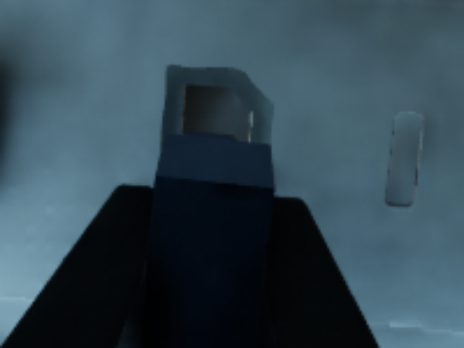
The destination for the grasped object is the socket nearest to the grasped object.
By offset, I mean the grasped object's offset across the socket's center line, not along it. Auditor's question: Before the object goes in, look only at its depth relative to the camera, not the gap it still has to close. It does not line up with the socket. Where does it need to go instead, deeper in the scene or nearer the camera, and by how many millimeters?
Deeper in the scene, 2 mm

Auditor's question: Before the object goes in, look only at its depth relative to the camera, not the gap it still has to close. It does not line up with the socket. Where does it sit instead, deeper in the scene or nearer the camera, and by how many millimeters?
Nearer the camera, 2 mm

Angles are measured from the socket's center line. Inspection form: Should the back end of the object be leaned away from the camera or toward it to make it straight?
The back end should be leaned 3° away from the camera.

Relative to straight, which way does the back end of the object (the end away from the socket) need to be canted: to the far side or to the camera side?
Far side
